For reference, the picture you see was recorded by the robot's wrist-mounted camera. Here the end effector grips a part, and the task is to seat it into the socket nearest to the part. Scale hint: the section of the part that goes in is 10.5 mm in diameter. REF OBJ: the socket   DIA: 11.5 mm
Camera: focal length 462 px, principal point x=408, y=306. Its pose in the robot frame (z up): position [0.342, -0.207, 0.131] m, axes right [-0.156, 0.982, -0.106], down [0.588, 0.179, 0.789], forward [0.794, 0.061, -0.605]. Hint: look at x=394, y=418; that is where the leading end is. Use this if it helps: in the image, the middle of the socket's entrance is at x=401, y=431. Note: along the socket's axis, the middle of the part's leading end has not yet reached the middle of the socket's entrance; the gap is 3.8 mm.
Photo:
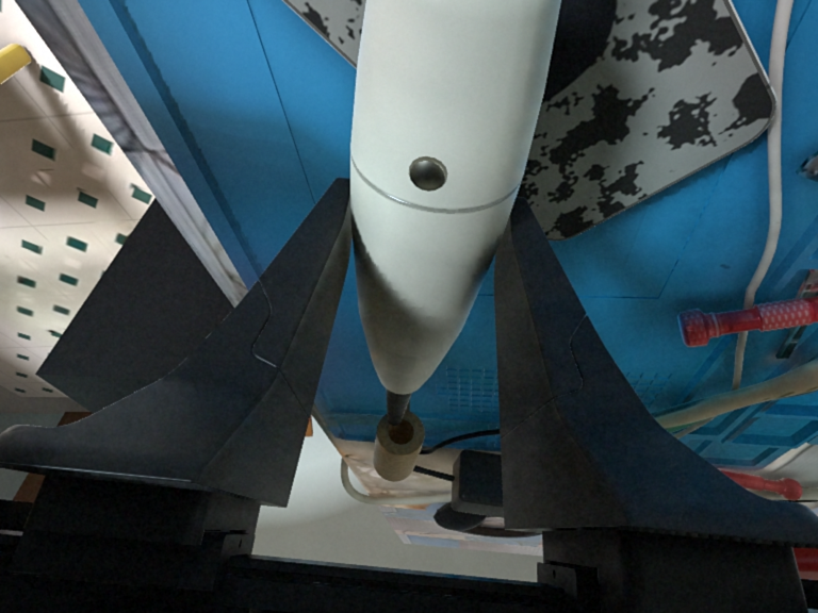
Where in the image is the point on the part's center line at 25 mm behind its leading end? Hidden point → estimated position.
x=398, y=392
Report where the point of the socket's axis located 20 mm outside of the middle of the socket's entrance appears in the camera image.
x=405, y=412
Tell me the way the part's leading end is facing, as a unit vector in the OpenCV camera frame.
[-0.09, 0.60, 0.79]
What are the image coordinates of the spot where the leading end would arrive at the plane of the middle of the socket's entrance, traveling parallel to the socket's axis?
x=393, y=422
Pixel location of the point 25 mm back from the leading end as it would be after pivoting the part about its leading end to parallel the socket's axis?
x=399, y=393
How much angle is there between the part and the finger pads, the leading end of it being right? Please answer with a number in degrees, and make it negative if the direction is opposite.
-1
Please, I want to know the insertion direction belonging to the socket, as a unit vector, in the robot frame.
[1.00, 0.05, 0.00]
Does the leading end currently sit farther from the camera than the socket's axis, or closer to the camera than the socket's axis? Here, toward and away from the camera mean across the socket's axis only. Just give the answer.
farther
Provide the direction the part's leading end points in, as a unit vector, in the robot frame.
[1.00, 0.07, 0.00]
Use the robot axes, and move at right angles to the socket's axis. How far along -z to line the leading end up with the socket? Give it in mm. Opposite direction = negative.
-4
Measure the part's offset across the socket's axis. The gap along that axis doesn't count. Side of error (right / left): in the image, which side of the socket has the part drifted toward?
Left
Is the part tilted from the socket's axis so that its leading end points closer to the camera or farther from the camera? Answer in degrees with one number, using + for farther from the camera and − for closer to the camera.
0
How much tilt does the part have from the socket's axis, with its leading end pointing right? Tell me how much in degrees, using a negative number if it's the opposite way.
1
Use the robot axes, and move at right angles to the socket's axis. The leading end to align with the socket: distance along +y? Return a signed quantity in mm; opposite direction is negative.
4
